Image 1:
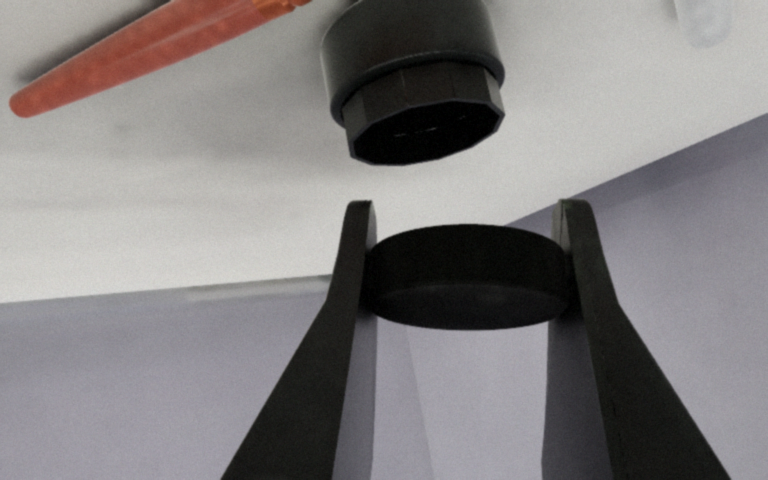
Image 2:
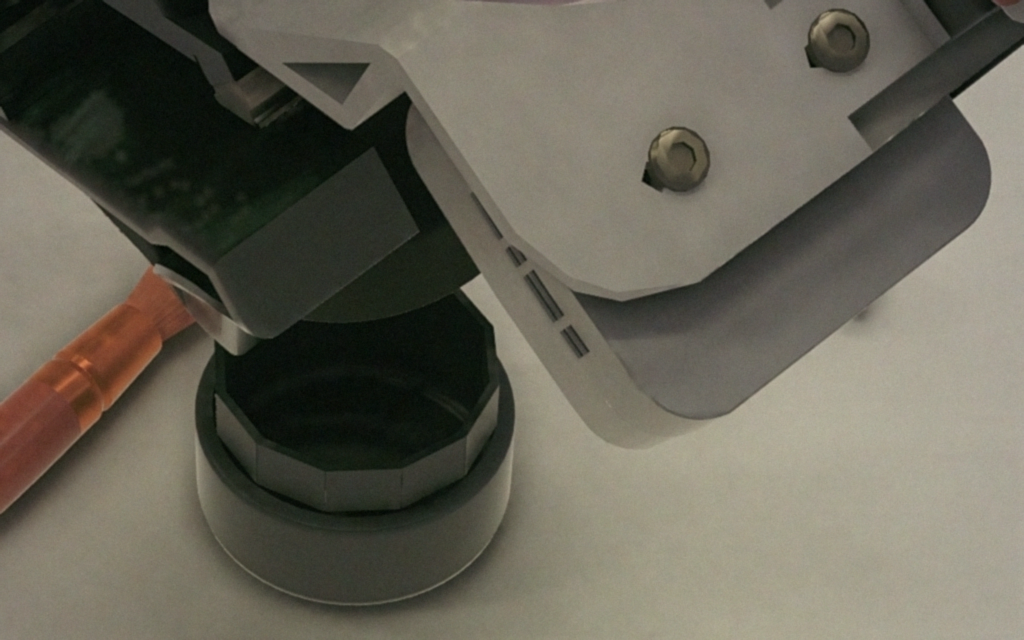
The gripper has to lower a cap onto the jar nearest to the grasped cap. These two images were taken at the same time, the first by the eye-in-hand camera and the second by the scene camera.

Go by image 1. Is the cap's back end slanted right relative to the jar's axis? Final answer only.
no
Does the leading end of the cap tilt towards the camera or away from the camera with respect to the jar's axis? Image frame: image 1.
away
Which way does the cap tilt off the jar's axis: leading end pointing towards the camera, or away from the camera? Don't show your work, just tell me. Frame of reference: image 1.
away
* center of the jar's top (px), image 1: x=425, y=136
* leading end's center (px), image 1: x=464, y=259
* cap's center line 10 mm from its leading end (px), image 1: x=464, y=298
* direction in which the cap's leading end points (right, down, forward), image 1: [0.04, -0.93, 0.35]
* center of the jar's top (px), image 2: x=355, y=359
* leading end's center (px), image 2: x=376, y=190
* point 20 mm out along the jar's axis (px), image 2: x=357, y=266
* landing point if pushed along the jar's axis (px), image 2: x=372, y=348
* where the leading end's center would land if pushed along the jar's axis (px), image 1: x=437, y=133
